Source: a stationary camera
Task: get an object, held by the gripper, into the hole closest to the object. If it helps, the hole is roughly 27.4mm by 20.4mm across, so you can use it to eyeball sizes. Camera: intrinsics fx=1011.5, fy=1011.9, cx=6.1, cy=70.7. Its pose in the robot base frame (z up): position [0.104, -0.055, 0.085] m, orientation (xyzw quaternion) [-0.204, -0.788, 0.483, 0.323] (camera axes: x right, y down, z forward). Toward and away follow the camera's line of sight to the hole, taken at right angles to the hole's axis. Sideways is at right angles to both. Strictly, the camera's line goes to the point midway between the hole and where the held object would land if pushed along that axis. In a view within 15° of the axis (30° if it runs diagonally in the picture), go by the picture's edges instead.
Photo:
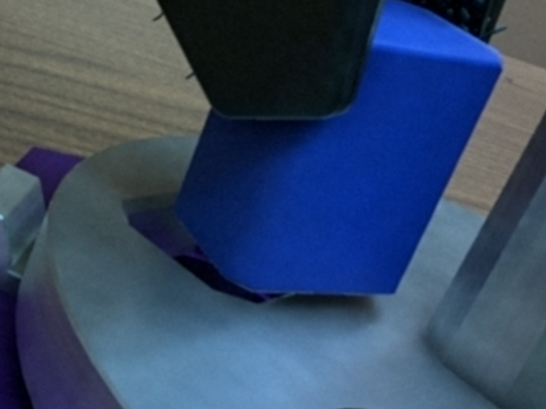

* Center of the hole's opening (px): [234, 238]
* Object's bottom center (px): [282, 251]
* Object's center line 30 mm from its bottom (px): [374, 32]
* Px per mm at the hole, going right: 8.0
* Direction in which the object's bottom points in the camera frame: [-0.25, 0.90, 0.37]
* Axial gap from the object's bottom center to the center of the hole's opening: 3 mm
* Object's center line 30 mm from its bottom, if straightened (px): [386, 34]
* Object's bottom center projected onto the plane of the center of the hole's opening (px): [273, 268]
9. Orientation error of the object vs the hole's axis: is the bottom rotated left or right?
Right
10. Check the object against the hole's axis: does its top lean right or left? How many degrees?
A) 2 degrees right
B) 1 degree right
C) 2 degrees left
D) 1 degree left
C
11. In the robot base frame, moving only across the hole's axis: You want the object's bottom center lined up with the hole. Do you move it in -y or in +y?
-y
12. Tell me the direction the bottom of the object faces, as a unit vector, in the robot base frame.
[-0.07, 0.01, -1.00]
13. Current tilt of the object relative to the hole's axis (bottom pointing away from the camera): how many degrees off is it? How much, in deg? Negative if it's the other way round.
3
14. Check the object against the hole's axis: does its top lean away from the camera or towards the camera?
Towards
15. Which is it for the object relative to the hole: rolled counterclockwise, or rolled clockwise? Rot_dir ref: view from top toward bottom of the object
Clockwise
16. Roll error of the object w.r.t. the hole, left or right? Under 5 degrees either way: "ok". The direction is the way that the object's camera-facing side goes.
Left
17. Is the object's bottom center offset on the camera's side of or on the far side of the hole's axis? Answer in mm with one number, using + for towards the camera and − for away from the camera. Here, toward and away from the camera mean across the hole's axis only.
3
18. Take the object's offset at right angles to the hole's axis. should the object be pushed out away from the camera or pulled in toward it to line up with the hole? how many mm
pushed out away from the camera, 3 mm
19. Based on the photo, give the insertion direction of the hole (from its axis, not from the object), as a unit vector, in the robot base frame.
[0.00, 0.00, -1.00]
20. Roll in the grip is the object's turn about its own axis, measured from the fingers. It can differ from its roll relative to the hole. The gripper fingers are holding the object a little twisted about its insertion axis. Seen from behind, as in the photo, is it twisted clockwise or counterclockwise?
Clockwise
